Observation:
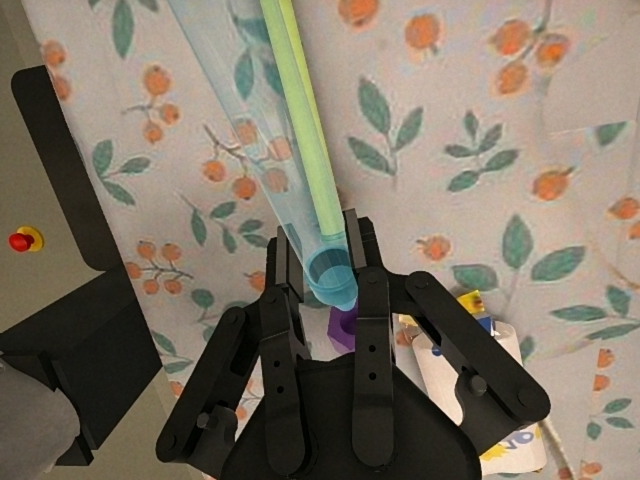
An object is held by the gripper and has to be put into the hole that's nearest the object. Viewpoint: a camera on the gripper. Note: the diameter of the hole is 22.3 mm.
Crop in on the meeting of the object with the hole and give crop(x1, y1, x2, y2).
crop(240, 200, 430, 390)
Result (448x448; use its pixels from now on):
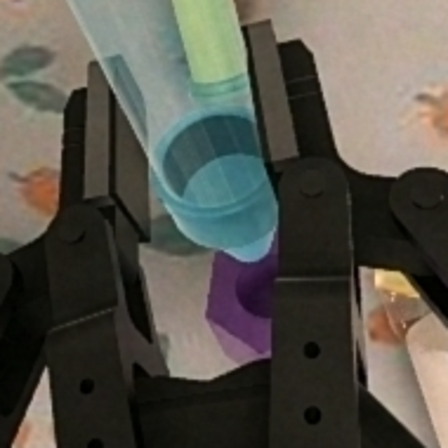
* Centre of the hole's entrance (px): (269, 284)
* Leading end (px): (251, 245)
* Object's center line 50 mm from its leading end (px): (207, 137)
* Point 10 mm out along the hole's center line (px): (263, 269)
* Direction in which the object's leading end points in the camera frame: [0.26, 0.65, 0.71]
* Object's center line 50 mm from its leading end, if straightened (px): (210, 135)
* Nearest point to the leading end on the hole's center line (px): (250, 231)
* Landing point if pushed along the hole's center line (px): (271, 297)
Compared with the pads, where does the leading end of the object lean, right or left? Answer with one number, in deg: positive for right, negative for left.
0
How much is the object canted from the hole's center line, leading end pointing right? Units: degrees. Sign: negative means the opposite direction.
+1
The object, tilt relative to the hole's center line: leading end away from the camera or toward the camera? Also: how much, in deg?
0°
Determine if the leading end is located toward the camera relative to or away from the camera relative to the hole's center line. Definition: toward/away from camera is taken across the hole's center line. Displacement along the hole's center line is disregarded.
Toward
